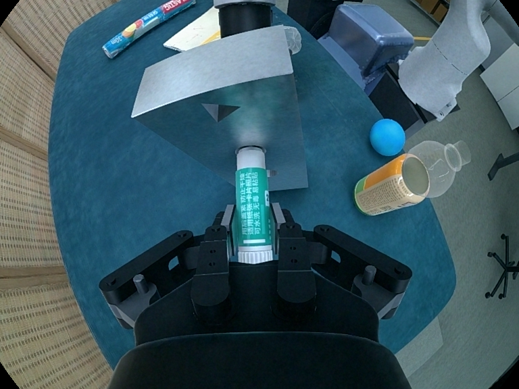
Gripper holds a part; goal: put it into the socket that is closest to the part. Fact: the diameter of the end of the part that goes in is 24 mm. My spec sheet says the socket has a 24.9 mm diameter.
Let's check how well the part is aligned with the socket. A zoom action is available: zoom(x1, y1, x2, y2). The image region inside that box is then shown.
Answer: zoom(200, 90, 380, 270)
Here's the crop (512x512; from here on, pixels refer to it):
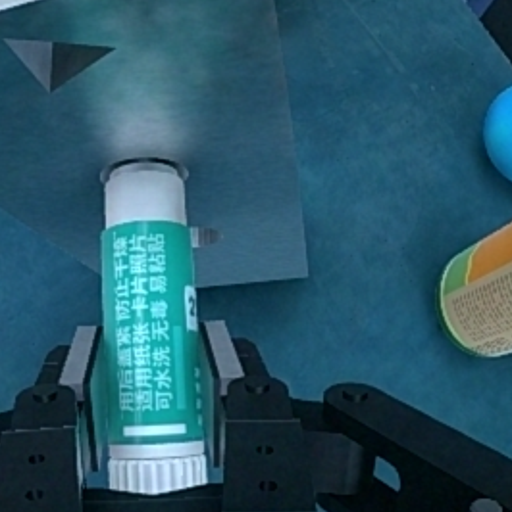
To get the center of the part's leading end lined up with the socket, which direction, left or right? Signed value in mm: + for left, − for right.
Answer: 0
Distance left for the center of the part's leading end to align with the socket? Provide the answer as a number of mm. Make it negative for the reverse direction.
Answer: 0
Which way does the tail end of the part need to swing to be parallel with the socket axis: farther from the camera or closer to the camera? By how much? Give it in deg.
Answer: 1 deg closer
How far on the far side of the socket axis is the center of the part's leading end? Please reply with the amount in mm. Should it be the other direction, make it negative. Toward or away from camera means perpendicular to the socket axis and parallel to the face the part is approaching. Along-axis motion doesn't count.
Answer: -4
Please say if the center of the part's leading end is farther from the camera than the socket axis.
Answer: No
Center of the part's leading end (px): [143, 175]
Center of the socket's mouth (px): [144, 176]
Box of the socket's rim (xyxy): [100, 157, 188, 192]
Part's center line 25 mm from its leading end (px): [147, 263]
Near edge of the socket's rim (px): [143, 157]
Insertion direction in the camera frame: [-0.04, -0.98, 0.21]
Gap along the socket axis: 1 mm
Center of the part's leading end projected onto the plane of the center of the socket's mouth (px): [143, 170]
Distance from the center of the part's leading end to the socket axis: 4 mm
